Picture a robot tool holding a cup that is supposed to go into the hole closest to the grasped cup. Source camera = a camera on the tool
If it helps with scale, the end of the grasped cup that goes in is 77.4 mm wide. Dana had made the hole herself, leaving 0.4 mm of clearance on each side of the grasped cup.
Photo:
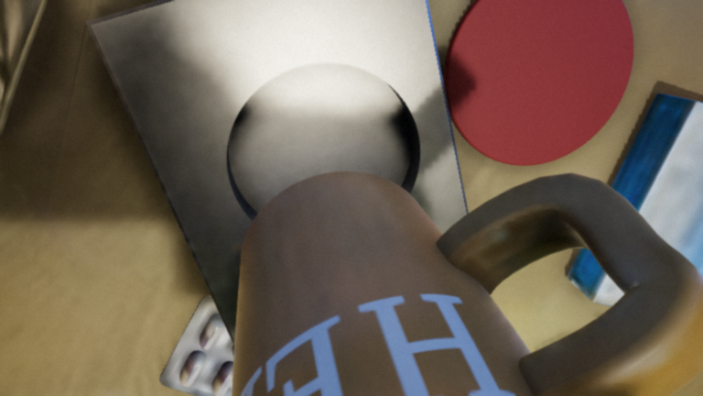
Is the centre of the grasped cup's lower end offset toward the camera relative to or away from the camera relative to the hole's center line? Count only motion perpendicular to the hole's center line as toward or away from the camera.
Away
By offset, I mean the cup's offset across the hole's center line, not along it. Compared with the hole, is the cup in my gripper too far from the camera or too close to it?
It's too far from the camera.
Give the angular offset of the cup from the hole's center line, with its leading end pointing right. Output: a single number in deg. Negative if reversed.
0
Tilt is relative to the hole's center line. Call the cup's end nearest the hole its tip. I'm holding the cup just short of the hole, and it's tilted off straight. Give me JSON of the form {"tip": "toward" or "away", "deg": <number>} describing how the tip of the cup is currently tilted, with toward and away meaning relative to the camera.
{"tip": "toward", "deg": 10}
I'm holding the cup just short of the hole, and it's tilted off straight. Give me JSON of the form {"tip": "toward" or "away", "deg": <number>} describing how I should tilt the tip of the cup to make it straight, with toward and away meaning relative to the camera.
{"tip": "away", "deg": 10}
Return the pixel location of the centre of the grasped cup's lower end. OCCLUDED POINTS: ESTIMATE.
[336, 249]
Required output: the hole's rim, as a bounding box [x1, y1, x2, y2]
[226, 62, 420, 248]
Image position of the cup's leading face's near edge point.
[310, 174]
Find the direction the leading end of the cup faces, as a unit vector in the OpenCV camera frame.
[-0.21, -0.53, 0.82]
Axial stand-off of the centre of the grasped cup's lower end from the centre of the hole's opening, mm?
12.9 mm
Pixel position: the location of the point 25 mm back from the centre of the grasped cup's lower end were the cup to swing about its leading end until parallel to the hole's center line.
[345, 281]
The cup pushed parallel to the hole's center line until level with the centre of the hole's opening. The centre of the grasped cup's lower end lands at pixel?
[331, 235]
